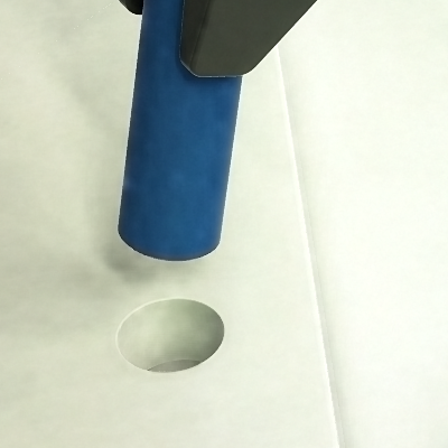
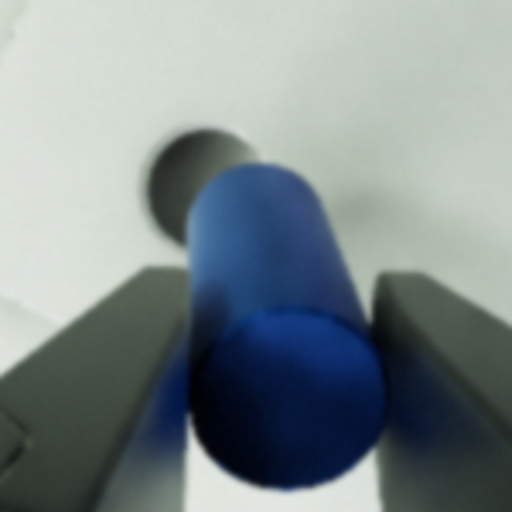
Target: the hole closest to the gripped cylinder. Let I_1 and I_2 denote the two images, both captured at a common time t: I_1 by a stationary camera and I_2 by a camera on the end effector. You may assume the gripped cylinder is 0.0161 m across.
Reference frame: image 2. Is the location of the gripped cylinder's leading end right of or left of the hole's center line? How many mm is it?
right, 6.2 mm

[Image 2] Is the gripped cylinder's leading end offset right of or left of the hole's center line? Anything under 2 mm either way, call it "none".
right

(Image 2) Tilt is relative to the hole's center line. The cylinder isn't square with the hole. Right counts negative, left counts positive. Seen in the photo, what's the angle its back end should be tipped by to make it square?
2°

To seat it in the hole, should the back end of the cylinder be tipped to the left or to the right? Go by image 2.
left

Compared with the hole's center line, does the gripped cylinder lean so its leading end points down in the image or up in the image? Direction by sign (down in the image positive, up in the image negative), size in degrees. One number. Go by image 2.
-15

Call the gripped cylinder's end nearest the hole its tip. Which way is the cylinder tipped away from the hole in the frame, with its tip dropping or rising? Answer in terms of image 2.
rising

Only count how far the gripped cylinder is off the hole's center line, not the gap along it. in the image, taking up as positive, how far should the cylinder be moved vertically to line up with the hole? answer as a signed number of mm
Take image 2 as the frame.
+4.9 mm
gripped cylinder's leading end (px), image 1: (168, 235)
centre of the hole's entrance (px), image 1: (170, 334)
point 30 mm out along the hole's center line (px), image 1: (149, 189)
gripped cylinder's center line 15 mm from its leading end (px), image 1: (179, 152)
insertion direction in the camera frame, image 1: [0.06, 0.76, 0.64]
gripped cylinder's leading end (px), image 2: (257, 229)
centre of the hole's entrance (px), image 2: (205, 188)
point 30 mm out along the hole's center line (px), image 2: (197, 183)
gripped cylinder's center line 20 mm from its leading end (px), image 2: (267, 285)
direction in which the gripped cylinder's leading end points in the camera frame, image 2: [-0.05, -0.27, 0.96]
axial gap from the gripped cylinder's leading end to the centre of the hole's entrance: 13.7 mm
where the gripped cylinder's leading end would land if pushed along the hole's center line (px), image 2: (255, 228)
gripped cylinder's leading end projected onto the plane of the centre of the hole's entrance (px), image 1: (177, 299)

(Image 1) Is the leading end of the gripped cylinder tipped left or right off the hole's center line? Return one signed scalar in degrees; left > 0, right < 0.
+13

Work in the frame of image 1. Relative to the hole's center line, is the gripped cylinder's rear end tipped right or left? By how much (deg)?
right, 13°

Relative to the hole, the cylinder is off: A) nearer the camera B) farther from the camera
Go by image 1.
B
